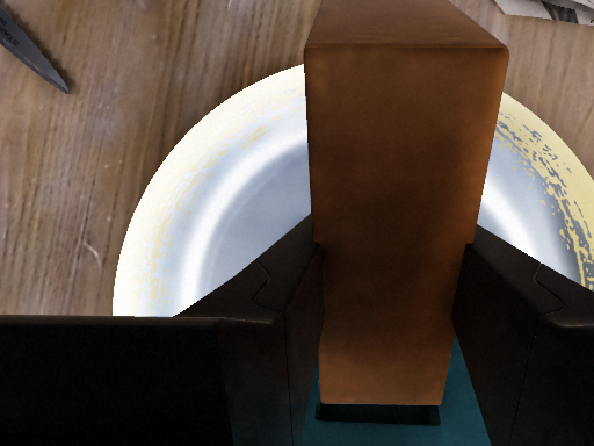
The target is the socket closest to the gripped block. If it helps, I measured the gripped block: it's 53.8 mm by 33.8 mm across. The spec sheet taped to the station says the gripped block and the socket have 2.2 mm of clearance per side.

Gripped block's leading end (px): (375, 327)
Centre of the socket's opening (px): (374, 341)
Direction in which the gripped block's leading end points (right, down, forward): [0.00, 0.86, 0.50]
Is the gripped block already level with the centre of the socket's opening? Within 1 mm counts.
No
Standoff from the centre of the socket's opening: 13.7 mm
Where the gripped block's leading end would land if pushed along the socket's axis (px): (374, 353)
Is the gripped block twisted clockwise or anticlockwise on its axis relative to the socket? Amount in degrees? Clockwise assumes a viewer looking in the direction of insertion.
1° anticlockwise
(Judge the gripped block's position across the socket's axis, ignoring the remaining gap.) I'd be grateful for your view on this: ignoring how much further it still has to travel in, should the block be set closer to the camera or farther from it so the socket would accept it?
farther
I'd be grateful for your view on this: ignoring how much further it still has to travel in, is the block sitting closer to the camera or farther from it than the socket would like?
closer
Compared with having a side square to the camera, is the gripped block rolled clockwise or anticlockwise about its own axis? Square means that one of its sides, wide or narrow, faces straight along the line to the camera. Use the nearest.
Anticlockwise
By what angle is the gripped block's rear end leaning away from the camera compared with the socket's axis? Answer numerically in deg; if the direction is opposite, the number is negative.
0
